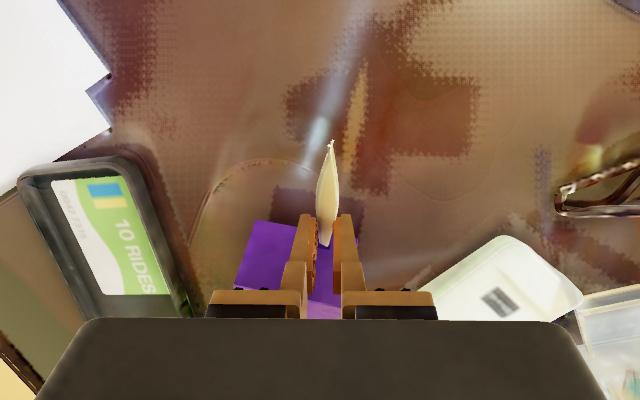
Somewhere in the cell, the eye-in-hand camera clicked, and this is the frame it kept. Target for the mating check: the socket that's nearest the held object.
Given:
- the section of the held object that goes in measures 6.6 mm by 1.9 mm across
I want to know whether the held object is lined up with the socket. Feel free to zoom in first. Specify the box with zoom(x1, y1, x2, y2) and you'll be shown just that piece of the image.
zoom(270, 190, 370, 290)
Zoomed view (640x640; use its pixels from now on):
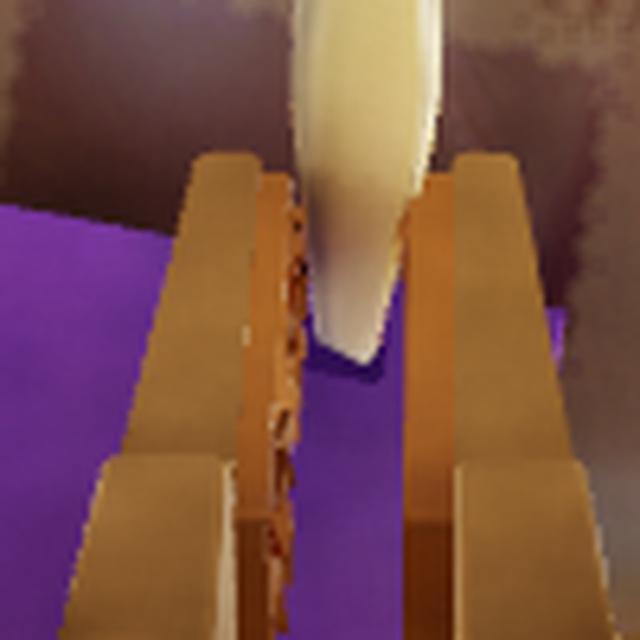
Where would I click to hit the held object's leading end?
(345, 343)
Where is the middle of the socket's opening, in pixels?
(327, 345)
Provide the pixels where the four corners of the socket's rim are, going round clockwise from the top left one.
(274, 307), (394, 329), (382, 385), (260, 361)
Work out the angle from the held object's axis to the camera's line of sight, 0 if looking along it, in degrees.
30°
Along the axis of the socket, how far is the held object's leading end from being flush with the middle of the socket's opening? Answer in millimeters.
16.5 mm
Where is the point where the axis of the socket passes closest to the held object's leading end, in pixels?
(328, 240)
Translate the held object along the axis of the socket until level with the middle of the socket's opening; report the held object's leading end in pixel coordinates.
(343, 444)
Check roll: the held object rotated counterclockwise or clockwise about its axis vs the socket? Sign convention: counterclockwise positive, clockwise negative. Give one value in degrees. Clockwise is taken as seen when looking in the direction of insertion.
-16
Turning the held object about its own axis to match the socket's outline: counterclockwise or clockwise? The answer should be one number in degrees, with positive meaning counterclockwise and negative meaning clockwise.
16
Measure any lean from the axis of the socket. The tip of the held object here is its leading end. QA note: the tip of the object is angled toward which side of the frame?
Left
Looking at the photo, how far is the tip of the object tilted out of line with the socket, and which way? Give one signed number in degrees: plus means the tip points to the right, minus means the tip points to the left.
-2°
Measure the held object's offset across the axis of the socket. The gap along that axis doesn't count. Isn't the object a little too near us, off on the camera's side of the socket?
Yes
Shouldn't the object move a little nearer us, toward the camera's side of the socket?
No
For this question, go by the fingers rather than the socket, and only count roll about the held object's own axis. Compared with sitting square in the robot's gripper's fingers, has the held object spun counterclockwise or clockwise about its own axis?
clockwise
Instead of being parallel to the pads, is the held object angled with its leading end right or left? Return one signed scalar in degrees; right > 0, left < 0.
-3
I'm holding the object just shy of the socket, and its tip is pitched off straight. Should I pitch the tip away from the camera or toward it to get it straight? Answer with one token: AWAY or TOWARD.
AWAY
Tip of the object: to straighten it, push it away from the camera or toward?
Away
